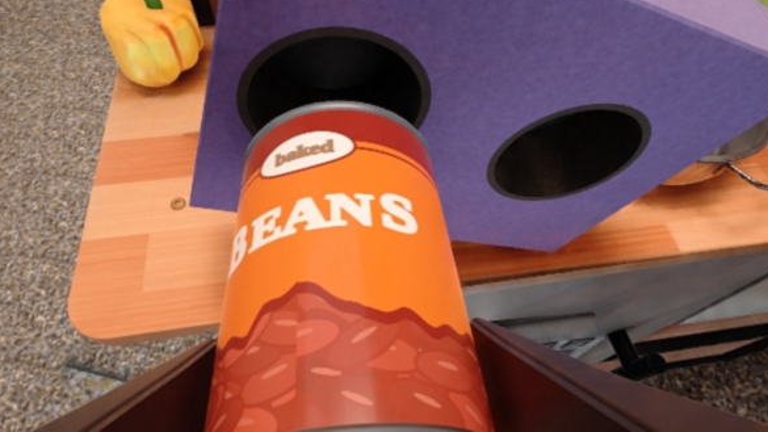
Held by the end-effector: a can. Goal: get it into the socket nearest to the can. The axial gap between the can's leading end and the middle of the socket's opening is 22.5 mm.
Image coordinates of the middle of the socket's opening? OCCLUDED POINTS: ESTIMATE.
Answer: (335, 108)
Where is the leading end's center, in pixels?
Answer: (338, 176)
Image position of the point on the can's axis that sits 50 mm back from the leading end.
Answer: (348, 388)
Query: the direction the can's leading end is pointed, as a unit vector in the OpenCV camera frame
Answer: [-0.07, -0.74, 0.67]
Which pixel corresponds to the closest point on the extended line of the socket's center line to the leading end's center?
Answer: (339, 176)
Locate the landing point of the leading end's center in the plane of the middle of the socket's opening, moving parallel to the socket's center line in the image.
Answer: (334, 107)
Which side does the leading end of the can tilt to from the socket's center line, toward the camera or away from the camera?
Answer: Away
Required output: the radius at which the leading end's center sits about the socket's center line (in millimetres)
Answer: 0 mm
